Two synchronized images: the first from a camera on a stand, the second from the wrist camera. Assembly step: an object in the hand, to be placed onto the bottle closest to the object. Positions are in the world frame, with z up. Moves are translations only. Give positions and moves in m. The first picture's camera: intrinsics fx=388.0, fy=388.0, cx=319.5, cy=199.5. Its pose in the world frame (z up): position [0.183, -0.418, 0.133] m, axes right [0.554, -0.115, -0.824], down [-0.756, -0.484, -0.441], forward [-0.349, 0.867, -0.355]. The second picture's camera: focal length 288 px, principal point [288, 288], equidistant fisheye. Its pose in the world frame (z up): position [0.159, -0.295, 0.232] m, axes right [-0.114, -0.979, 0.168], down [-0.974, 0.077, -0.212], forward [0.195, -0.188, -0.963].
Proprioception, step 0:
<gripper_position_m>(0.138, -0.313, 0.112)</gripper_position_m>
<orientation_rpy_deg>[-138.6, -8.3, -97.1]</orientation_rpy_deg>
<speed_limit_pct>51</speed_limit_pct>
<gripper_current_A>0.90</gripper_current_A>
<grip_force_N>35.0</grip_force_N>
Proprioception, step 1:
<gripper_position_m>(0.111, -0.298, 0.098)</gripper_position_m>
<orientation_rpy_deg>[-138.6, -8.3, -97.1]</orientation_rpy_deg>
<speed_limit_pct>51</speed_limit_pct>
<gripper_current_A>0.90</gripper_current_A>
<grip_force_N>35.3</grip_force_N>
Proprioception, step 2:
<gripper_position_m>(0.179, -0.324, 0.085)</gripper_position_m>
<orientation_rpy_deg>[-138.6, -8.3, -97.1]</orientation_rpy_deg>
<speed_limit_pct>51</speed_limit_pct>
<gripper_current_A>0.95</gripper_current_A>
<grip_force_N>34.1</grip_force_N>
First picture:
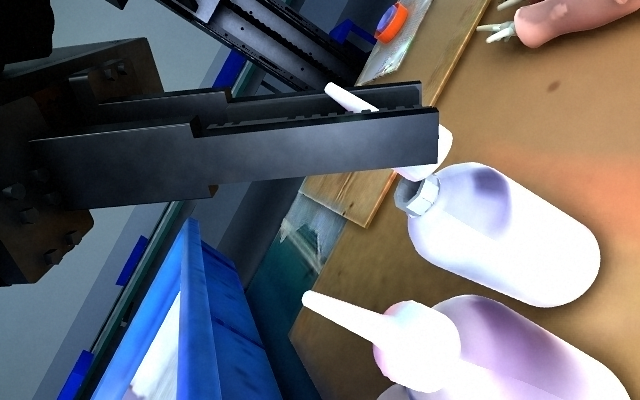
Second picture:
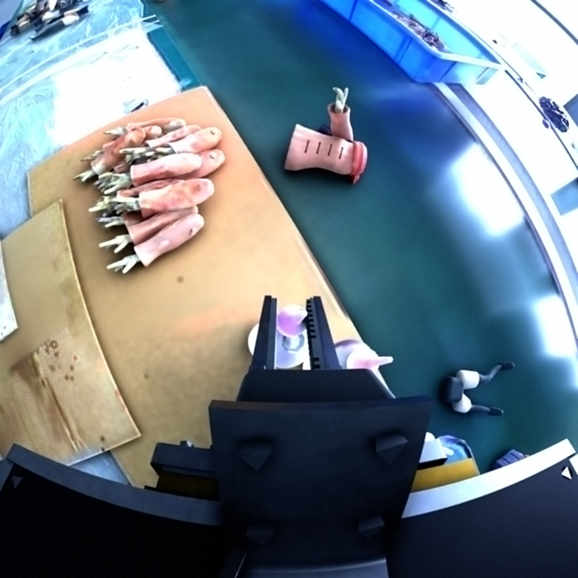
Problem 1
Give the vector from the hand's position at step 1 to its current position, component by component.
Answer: (0.068, -0.026, -0.013)

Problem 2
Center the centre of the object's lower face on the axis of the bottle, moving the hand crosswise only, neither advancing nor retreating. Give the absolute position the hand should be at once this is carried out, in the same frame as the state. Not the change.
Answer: (0.169, -0.325, 0.085)
